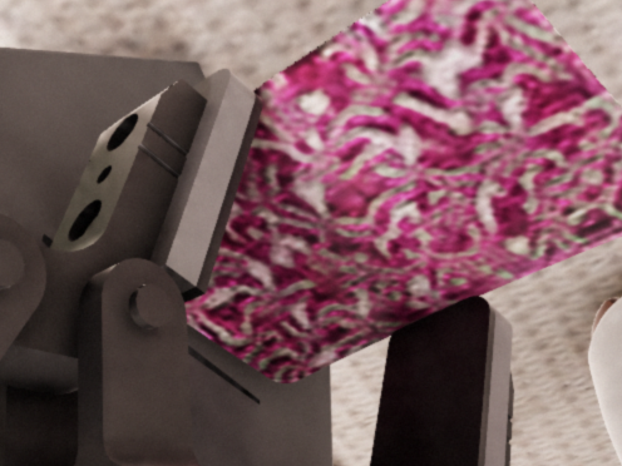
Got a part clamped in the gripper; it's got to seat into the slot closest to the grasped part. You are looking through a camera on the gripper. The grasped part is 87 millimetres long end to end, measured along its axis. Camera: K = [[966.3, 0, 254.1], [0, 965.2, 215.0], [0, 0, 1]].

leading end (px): (178, 315)
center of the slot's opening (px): (159, 327)
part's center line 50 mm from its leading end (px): (389, 202)
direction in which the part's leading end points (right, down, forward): [-0.71, 0.42, 0.57]
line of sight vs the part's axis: 49 degrees
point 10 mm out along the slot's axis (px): (199, 305)
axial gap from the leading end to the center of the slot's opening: 3 mm
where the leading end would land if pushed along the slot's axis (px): (167, 322)
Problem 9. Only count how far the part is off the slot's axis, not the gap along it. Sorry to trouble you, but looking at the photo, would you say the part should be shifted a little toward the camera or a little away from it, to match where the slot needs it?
toward
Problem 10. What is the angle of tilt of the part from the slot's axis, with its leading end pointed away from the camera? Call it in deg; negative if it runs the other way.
8
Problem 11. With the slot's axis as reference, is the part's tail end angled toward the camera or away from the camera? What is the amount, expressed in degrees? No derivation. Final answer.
toward, 8 degrees
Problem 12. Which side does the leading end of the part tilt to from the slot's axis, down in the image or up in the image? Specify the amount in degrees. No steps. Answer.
up, 1 degree
